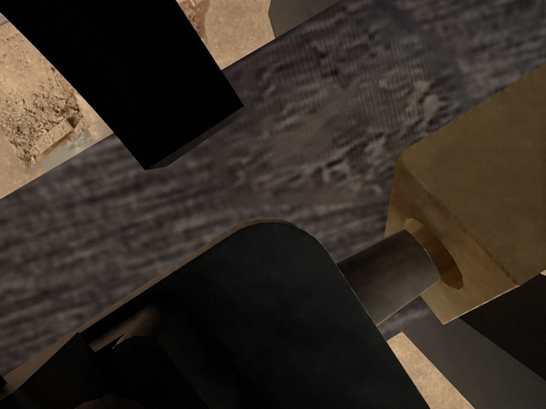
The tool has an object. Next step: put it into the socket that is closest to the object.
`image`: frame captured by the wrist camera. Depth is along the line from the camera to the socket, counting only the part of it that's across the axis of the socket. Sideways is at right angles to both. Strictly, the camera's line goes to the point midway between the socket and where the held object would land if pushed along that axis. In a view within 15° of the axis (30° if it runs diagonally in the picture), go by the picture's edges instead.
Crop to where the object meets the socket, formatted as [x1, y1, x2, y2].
[340, 170, 520, 350]
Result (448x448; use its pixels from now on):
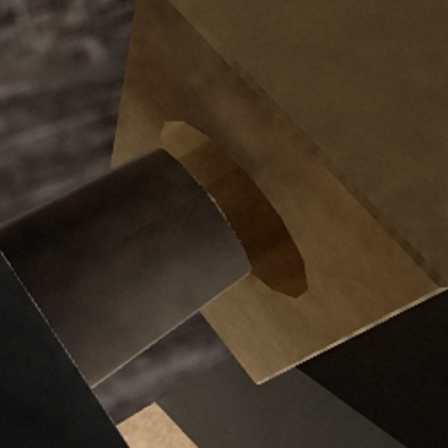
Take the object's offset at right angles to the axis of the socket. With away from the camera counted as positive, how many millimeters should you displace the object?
7.5 mm
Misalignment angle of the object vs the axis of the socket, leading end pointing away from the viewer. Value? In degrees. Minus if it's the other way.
-6.2
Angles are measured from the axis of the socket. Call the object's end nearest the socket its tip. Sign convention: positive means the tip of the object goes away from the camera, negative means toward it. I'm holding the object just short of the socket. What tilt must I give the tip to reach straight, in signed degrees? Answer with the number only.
6.2
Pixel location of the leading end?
[215, 200]
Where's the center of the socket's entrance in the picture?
[228, 207]
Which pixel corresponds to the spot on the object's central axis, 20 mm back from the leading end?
[72, 287]
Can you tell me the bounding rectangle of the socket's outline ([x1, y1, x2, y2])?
[160, 121, 308, 298]
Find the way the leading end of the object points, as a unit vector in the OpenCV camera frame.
[0.83, -0.55, -0.09]
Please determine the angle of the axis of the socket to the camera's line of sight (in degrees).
72.3°
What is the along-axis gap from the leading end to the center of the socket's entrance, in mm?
3.1 mm
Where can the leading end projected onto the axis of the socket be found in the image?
[207, 220]
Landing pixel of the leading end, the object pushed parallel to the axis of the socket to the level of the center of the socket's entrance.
[237, 186]
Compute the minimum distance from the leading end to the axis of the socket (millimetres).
7.6 mm
